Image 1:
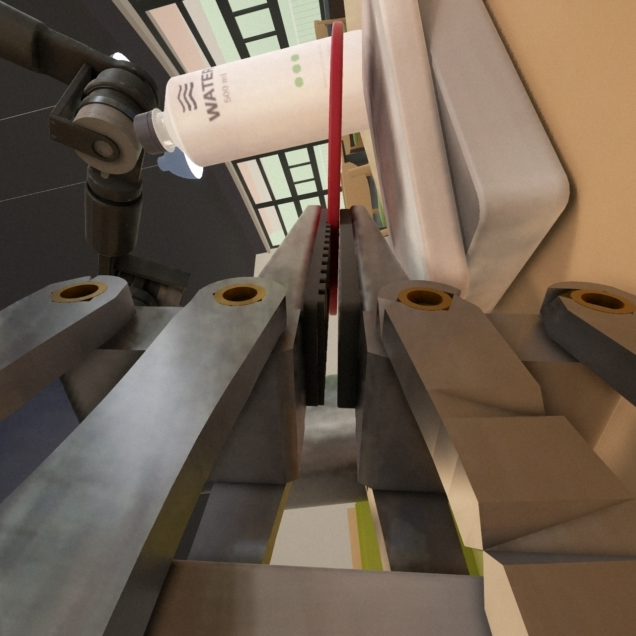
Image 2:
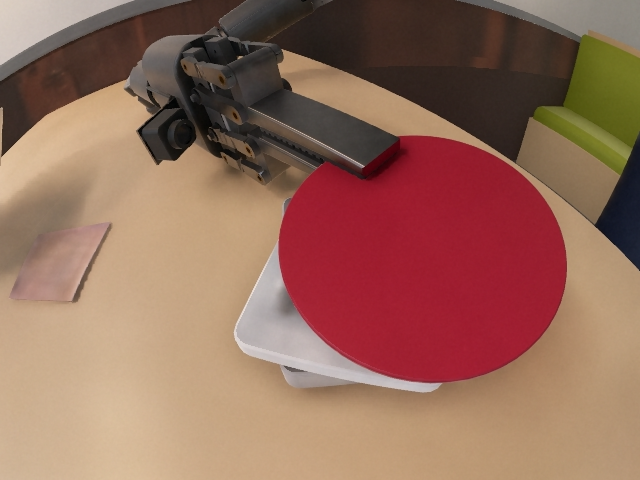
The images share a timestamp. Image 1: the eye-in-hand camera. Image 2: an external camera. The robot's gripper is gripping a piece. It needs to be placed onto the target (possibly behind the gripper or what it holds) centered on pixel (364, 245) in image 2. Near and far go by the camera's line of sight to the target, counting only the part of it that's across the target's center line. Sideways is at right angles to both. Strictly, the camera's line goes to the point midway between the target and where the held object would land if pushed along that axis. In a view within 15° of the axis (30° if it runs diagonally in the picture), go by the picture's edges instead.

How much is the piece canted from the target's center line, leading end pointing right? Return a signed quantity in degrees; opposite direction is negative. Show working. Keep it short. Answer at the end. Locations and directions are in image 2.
Leading end at (428, 228)
10 mm back along its center line: (432, 206)
If it were straight, that would be at (435, 202)
The difference has a component of 2.4 px left
At about 3.45 px/mm, that's 2.4 / 3.45 = 0.7 mm
Its back end leans asin(0.7 / 10) = 4° that way, so its leading end points right
=> +4

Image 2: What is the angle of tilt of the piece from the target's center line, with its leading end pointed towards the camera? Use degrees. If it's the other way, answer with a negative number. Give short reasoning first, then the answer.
Leading end at (428, 228)
10 mm back along its center line: (432, 206)
If it were straight, that would be at (435, 202)
The difference has a component of 3.8 px closer to the camera
At about 2.06 px/mm, that's 3.8 / 2.06 = 1.8 mm
Its back end leans asin(1.8 / 10) = 10° that way, so its leading end points farther from the camera
=> -10

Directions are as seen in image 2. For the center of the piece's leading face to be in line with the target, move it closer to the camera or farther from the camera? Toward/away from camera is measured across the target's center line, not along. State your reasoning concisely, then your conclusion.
Image 2: leading end at (428, 228), target at (364, 245)
Image 1: leading end at (339, 187), target at (386, 160)
Let g be the gap along the axis, d the offset away from image 2's camera, and s the offset to the right in image 2
s ≈ 20.0 mm
In image 2 it looks 7.0 mm out along the axis: 0.71 g + 0.7 d - 0.09 s = 7.0
In image 1 it looks 17.5 mm out along the axis: 0.99 g - 0.05 d + 0.12 s = 17.5
Solving: g = 15.1 mm, d = -2.8 mm
=> Farther

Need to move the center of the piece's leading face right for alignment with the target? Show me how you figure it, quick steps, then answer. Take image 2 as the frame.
Leading end at (428, 228), target at (364, 245)
Gap along the axis ≈ 15.1 mm
Pushed straight on, it lands at (419, 261)
Its miss has a component of 57.6 px right
Scale that way ≈ 2.88 px/mm
Offset = 57.6 / 2.88 = 20.0 mm
=> No
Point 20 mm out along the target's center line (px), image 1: (321, 175)
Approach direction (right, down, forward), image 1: [0.98, -0.16, -0.12]
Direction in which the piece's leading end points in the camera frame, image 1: [1.00, 0.02, -0.05]
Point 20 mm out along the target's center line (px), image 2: (367, 199)
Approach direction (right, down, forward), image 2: [0.04, 0.72, 0.69]
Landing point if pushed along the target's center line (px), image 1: (381, 178)

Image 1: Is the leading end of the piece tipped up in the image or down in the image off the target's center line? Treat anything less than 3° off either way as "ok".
Down

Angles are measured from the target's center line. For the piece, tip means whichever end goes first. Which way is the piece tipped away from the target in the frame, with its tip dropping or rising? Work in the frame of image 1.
dropping

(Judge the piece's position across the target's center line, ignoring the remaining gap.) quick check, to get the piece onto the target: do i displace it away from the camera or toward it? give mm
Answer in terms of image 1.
toward the camera, 19.6 mm

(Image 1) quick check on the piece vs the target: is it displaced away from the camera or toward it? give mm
away from the camera, 19.6 mm
